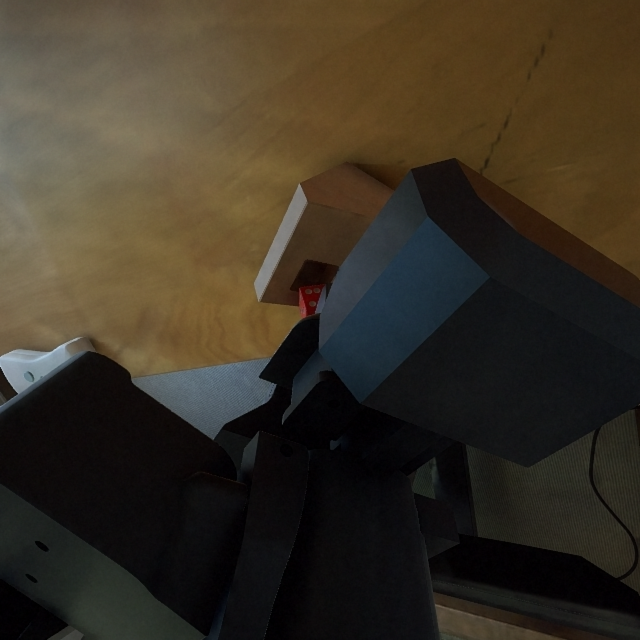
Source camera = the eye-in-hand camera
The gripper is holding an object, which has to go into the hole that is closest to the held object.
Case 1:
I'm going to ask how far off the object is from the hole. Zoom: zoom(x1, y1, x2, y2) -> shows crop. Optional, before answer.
zoom(270, 240, 370, 340)
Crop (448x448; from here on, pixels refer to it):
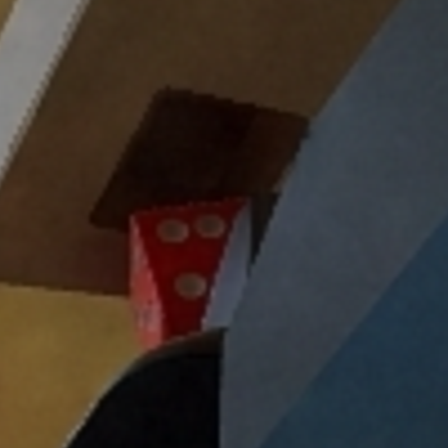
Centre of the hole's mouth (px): (199, 172)
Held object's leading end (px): (200, 254)
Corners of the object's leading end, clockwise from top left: (129, 209), (273, 188), (265, 295), (130, 317)
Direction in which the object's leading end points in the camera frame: [-0.24, -0.74, 0.63]
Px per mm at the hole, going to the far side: 7.0
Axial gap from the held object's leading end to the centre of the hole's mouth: 2.0 mm
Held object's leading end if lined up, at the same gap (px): (205, 186)
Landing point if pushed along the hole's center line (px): (194, 240)
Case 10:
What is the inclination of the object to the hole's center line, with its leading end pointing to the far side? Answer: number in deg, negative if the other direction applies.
2
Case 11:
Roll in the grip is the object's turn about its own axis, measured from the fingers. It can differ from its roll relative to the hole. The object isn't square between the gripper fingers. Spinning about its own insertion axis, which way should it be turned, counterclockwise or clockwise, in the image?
clockwise
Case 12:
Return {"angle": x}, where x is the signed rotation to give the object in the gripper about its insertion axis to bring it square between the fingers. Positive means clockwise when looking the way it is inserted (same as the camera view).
{"angle": 29}
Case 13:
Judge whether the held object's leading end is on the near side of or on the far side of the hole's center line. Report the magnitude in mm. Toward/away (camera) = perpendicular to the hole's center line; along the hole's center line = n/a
Far side, 9.3 mm
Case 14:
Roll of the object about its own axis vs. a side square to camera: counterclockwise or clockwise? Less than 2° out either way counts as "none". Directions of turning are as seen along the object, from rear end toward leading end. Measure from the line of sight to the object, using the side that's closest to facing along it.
Clockwise
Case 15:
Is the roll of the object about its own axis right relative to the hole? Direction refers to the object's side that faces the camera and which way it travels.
No
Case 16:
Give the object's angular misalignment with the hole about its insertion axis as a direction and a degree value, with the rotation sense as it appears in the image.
anticlockwise 24 deg
